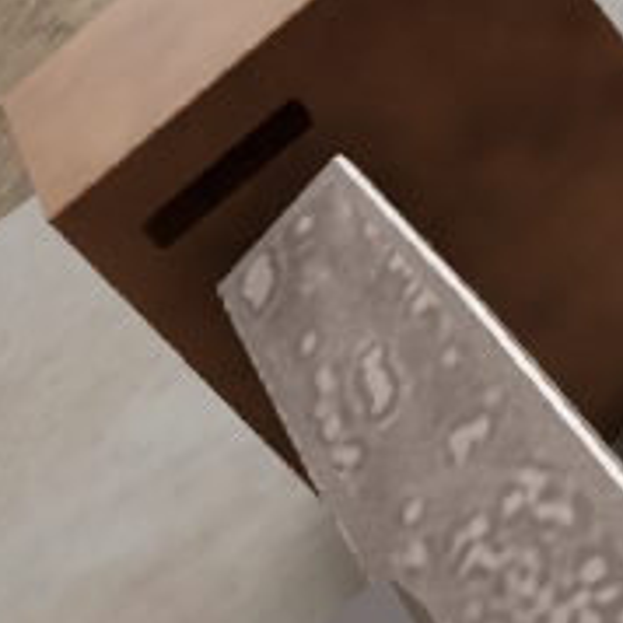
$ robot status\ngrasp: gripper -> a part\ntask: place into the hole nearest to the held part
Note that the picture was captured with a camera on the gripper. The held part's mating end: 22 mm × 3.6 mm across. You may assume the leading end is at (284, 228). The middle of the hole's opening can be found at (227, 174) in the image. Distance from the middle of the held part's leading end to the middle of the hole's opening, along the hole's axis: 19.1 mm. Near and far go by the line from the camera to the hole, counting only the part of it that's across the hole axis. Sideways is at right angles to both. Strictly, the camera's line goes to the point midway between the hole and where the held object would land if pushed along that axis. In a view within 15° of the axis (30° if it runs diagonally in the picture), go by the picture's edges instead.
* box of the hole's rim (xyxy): [138, 95, 317, 252]
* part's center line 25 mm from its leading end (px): (380, 363)
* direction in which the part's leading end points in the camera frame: [-0.41, -0.57, 0.71]
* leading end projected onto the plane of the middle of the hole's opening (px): (245, 161)
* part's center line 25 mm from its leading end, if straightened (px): (344, 330)
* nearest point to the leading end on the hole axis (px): (265, 242)
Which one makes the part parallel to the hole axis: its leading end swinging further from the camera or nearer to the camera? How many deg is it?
13° further
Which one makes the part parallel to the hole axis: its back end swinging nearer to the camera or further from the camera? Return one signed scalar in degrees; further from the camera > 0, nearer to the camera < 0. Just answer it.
-13
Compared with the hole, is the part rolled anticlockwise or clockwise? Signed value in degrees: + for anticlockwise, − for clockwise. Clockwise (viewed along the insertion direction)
10
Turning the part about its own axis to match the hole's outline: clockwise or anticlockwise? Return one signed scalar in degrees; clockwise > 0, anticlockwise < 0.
10
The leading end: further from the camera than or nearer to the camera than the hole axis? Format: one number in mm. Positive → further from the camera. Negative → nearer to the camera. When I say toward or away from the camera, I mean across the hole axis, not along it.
0
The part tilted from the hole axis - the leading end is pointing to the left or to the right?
left
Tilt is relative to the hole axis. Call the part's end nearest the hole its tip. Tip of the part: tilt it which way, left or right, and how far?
3° to the right
